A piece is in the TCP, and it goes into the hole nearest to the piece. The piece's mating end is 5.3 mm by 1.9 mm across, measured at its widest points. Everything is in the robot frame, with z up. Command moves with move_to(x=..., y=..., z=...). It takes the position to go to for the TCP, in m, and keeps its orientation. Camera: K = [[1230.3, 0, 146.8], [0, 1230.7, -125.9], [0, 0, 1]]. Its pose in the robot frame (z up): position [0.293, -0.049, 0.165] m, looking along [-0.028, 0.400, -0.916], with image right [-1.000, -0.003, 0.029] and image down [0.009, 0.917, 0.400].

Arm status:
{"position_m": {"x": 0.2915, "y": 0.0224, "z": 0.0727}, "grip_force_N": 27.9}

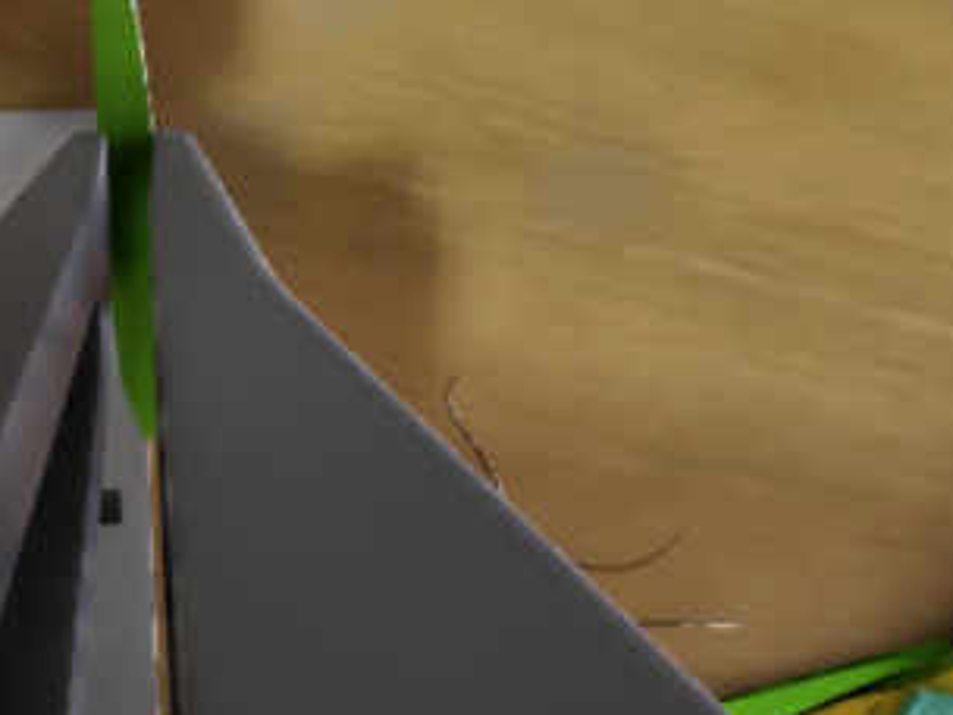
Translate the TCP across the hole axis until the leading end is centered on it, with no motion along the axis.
move_to(x=0.2986, y=0.0224, z=0.0715)
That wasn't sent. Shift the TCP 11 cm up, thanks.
move_to(x=0.2915, y=0.0224, z=0.1827)
